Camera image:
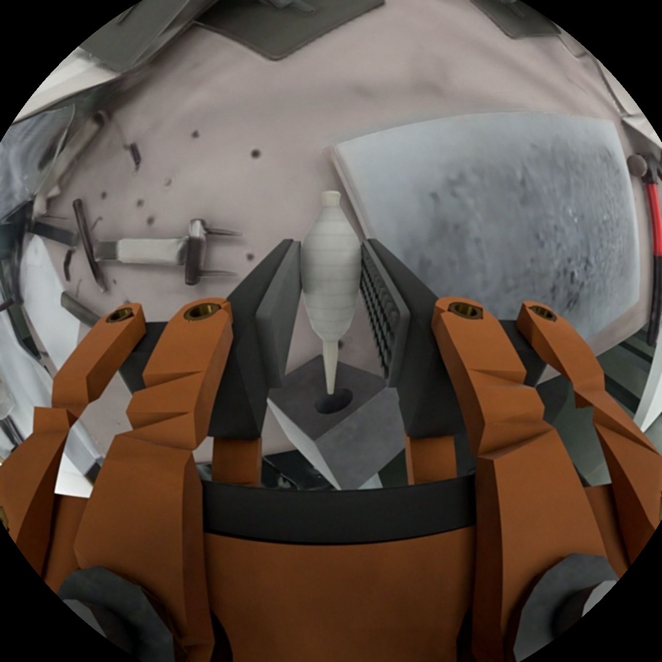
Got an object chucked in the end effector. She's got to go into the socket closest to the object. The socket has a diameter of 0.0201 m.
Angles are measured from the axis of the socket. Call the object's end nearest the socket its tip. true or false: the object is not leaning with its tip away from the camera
false

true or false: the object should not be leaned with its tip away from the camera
true

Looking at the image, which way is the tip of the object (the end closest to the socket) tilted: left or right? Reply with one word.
left

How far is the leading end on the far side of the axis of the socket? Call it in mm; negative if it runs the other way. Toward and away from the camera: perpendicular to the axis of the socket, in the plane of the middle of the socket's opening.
1

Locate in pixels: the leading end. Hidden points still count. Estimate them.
(330, 392)

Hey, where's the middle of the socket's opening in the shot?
(333, 400)

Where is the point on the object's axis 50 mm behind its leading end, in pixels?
(331, 290)

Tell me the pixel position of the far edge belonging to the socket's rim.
(329, 390)

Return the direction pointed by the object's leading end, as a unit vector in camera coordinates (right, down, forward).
[0.00, 0.93, 0.36]

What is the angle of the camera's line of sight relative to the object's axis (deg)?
56°

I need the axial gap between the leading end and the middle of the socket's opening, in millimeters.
4 mm

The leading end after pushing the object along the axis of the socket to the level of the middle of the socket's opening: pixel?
(333, 399)

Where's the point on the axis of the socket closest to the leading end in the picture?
(330, 393)
